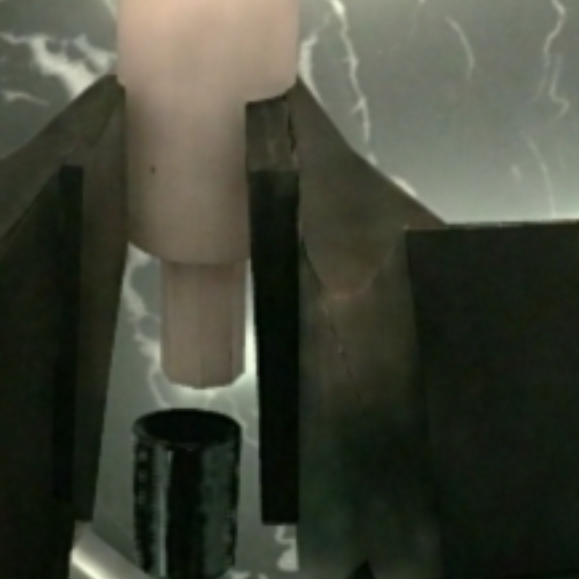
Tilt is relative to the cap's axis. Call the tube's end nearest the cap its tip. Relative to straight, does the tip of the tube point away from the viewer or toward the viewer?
away
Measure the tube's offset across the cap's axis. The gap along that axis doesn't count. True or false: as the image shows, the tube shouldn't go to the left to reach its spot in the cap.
False
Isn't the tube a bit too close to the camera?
No
